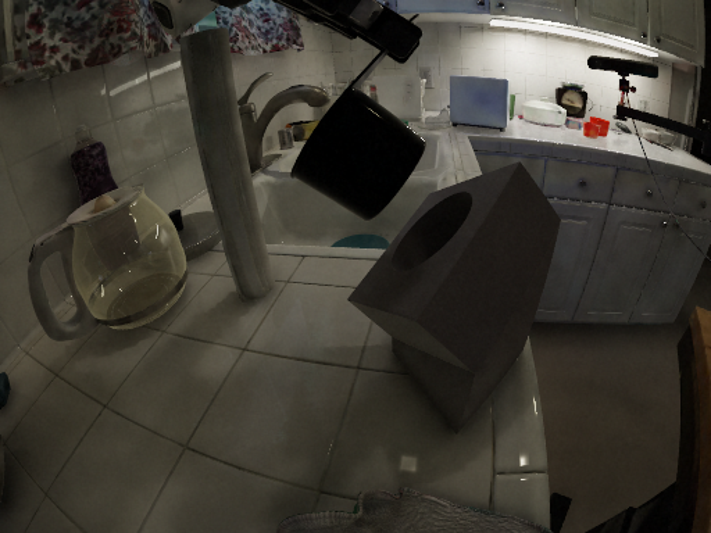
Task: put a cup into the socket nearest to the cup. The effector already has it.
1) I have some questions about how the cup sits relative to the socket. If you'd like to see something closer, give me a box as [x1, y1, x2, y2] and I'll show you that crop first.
[260, 70, 560, 370]
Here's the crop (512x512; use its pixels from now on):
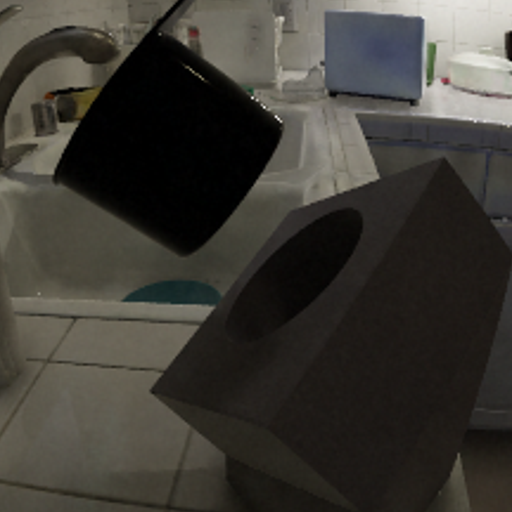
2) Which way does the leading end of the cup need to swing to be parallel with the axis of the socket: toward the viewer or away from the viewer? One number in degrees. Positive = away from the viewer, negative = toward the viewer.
+1
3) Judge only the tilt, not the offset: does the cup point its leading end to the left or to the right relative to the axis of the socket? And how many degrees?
Right, 9 degrees
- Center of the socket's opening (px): [290, 272]
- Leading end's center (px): [234, 190]
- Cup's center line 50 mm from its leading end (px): [131, 119]
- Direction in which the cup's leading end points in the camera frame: [0.82, 0.54, 0.18]
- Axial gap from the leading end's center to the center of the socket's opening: 38.2 mm
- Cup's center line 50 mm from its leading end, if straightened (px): [143, 104]
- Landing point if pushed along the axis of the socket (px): [297, 254]
